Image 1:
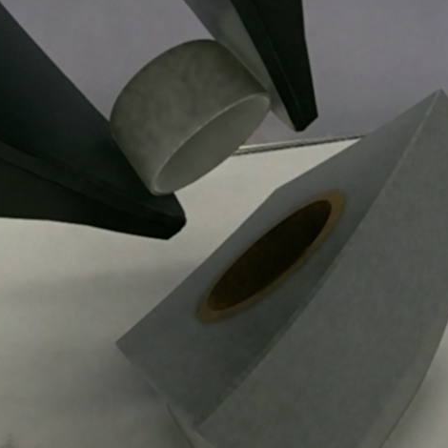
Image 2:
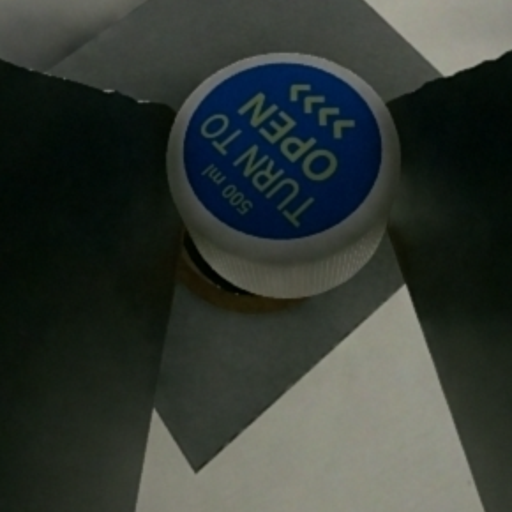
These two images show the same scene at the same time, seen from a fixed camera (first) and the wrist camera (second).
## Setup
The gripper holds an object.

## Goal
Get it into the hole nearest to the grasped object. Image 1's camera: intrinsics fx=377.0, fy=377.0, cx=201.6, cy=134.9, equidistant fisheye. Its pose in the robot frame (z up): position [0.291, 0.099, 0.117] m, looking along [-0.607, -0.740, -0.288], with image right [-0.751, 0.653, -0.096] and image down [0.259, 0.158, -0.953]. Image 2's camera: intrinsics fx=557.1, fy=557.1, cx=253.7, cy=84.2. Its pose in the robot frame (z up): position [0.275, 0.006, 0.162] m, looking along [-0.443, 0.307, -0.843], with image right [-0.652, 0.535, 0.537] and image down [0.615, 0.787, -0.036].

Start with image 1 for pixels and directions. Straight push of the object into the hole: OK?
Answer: No. Tilt the object's rear end 2° to the left and 12° toward the viewer, pivoting on its leading end. Shift the object 6.0 mm to the left and 3.9 mm away from the viewer. Then guide it straight in.

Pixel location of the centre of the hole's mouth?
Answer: (267, 253)

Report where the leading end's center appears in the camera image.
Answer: (214, 147)

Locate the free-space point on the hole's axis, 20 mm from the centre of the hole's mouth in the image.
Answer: (204, 181)

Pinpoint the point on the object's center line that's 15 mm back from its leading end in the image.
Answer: (170, 93)

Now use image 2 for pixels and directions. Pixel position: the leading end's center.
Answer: (285, 193)

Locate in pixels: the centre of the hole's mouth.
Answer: (254, 202)

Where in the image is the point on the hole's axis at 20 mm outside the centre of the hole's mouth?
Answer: (243, 180)

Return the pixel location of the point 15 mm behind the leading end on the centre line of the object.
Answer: (281, 145)

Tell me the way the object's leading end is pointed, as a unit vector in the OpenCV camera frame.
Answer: [0.08, 0.56, 0.82]

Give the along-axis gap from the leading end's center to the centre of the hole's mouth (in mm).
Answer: 23.8 mm

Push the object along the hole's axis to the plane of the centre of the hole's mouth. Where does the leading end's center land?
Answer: (289, 216)

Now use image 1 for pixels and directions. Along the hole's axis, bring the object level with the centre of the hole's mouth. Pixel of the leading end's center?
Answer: (293, 237)

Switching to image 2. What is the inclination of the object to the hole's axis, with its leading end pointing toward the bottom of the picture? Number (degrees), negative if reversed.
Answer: 13

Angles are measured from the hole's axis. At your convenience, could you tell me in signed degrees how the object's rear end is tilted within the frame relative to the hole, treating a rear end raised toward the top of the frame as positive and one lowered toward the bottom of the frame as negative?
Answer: +13°

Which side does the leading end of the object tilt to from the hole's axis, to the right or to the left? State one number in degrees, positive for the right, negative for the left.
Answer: 0
